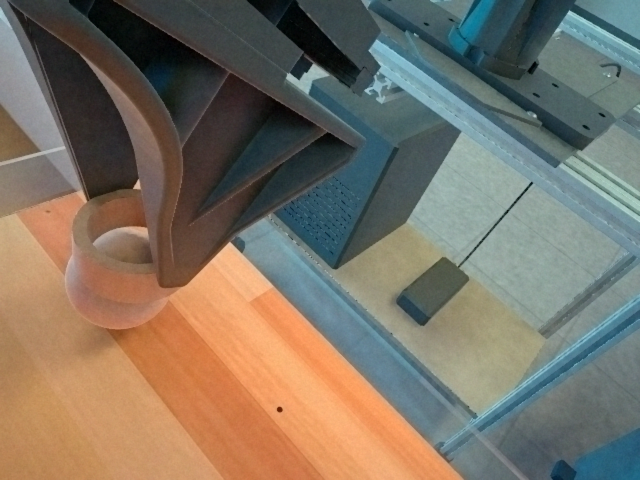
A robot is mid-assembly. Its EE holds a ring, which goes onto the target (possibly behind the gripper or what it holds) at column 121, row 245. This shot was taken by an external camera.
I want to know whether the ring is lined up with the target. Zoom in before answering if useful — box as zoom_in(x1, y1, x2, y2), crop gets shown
zoom_in(40, 170, 230, 360)
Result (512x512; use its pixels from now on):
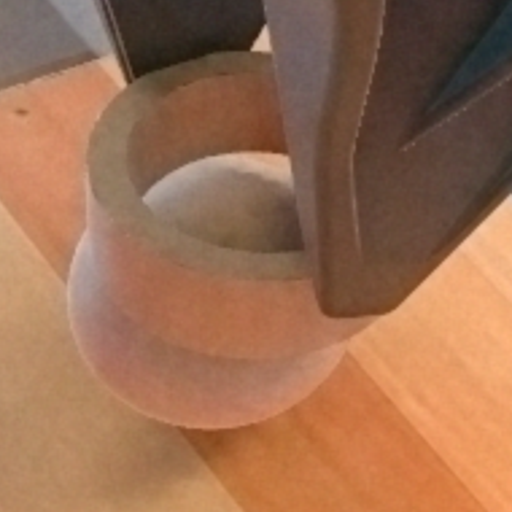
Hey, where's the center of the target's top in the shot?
(220, 204)
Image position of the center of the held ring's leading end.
(259, 236)
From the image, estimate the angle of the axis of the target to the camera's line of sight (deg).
41°
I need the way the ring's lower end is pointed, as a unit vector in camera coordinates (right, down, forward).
[-0.31, 0.68, 0.66]
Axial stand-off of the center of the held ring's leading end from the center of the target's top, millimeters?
3 mm
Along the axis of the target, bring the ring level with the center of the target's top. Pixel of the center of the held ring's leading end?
(258, 250)
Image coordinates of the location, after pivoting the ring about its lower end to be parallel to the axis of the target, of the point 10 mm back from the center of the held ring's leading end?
(261, 187)
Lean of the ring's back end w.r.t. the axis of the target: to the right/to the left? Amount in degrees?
right, 2°
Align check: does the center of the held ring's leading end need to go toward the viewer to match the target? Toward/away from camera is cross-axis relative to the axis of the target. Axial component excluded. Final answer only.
no
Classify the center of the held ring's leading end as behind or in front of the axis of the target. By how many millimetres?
in front, 8 mm
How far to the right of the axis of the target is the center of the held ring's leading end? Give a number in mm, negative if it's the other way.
5
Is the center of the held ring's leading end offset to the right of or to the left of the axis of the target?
right
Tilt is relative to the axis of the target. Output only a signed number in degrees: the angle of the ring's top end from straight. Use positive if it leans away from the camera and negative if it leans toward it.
2
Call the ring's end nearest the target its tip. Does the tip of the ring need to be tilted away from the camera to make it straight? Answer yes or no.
yes
